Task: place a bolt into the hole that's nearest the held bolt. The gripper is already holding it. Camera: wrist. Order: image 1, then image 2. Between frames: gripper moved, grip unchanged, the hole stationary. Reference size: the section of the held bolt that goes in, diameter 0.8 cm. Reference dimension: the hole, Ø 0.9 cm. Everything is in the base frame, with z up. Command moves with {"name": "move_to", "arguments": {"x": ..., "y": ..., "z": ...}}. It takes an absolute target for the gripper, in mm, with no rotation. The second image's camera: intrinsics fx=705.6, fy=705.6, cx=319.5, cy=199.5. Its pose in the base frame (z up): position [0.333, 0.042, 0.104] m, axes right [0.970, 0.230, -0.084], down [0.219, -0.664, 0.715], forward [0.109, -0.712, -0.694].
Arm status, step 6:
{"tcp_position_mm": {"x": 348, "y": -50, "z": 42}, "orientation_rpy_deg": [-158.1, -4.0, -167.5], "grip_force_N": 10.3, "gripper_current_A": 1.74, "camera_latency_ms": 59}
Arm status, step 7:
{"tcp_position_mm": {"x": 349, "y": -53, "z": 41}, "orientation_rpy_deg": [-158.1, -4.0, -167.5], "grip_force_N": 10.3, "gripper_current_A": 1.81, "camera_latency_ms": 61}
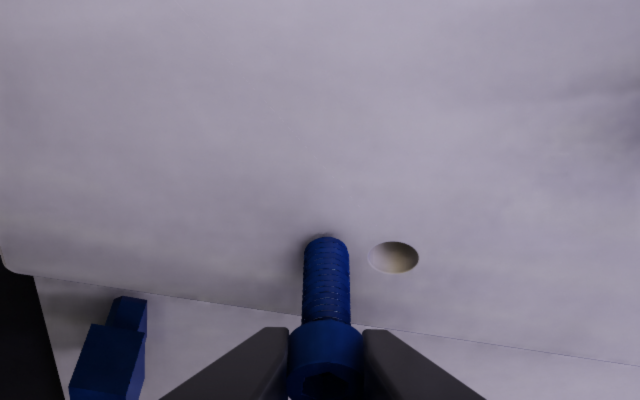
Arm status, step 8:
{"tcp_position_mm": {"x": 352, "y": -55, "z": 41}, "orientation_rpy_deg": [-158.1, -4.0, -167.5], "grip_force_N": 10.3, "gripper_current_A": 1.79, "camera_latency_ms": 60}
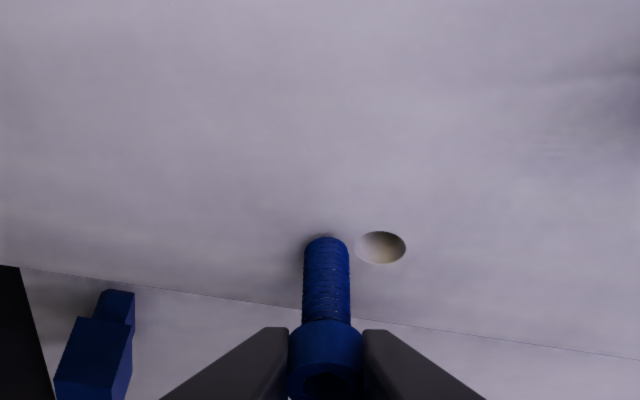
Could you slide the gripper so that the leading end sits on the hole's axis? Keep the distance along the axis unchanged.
{"name": "move_to", "arguments": {"x": 361, "y": -53, "z": 41}}
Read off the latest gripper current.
1.79 A
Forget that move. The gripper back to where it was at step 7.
{"name": "move_to", "arguments": {"x": 349, "y": -53, "z": 41}}
